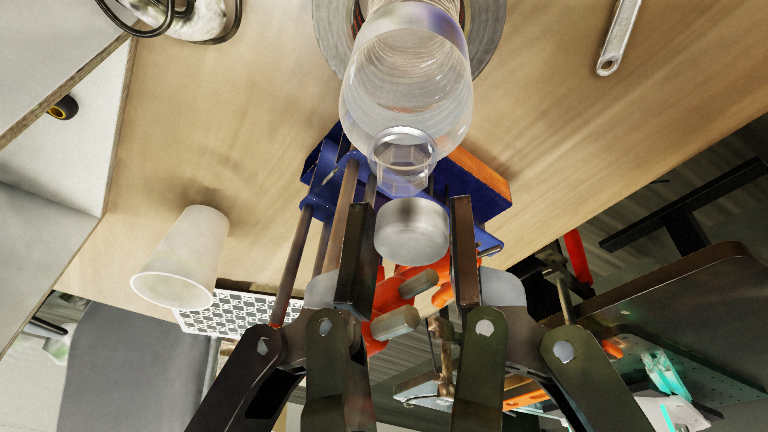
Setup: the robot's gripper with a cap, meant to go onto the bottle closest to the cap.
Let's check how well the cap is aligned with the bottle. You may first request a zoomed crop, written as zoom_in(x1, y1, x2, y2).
zoom_in(350, 120, 500, 270)
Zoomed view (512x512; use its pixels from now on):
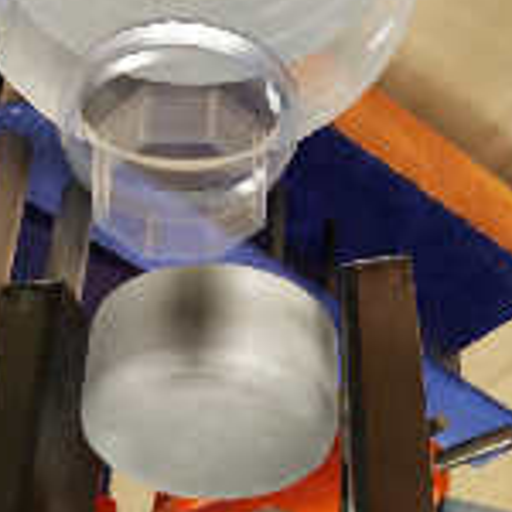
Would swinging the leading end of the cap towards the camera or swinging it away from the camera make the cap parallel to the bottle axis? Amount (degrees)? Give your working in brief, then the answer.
If it were straight, the cap would be seen about 49° from end-on
It's seen about 53° from end-on
Its back end leans 53 - 49 = 4° away from the camera, so its leading end points towards the camera
Answer: away, 4°
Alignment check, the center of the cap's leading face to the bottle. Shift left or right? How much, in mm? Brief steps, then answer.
Leading end at (213, 345), bottle at (179, 201)
Gap along the axis ≈ 22.4 mm
Pushed straight on, it lands at (215, 199)
Its miss has a component of 36.1 px right
Scale that way ≈ 8.53 px/mm
Offset = 36.1 / 8.53 = 4.2 mm
Answer: left, 4.2 mm
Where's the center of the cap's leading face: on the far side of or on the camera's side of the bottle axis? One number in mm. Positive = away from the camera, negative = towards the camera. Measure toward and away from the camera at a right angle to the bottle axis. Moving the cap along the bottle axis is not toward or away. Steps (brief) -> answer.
Leading end at (213, 345), bottle at (179, 201)
Gap along the axis ≈ 22.4 mm
Pushed straight on, it lands at (215, 199)
Its miss has a component of 2.1 px towards the camera
Scale that way ≈ 6.25 px/mm
Offset = 2.1 / 6.25 = 0.3 mm
Answer: -0.3
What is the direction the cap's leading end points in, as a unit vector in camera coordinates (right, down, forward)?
[0.10, -0.79, 0.60]
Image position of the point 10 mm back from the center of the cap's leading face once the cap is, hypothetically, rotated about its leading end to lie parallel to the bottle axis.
(211, 420)
